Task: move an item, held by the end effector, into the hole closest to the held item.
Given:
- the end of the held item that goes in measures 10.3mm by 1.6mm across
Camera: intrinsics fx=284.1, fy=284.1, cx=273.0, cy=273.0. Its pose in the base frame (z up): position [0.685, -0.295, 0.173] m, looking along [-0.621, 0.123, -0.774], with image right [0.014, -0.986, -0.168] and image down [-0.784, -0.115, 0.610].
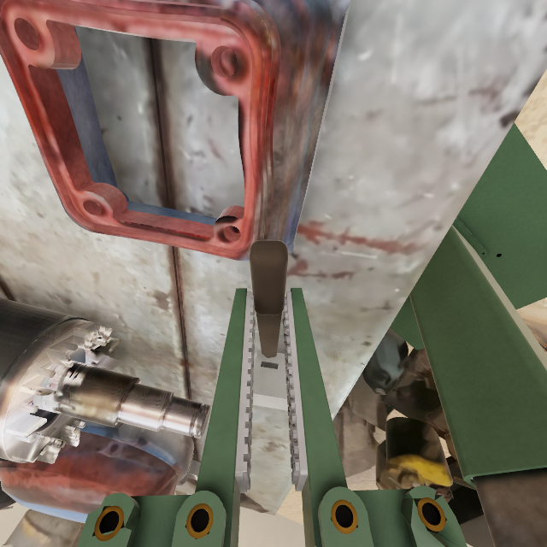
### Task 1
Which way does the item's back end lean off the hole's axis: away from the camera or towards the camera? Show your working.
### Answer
If it were straight, the item would be seen about 22° from end-on
It's seen about 18° from end-on
Its back end leans 22 - 18 = 4° towards the camera, so its leading end points away from the camera
Answer: Towards

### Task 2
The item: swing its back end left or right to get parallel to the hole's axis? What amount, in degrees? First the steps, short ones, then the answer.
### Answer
Leading end at (268, 357)
50 mm back along its center line: (268, 329)
If it were straight, that would be at (265, 322)
The difference has a component of 2.6 px right
At about 1.78 px/mm, that's 2.6 / 1.78 = 1.5 mm
Its back end leans asin(1.5 / 50) = 2° that way, so its leading end points left
Answer: Left, 2°

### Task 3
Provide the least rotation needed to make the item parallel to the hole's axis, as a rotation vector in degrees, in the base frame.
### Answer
[-1, 4, 3]

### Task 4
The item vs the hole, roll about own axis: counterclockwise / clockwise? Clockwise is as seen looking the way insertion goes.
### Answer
Counterclockwise

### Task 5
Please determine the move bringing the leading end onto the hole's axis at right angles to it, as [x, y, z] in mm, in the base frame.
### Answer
[-0.1, 0.0, 0.4]
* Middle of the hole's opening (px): (269, 365)
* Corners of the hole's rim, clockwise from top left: (261, 361), (278, 363), (277, 369), (260, 366)
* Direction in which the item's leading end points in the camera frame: [-0.01, 0.56, 0.83]
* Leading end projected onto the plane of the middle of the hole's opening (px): (269, 364)
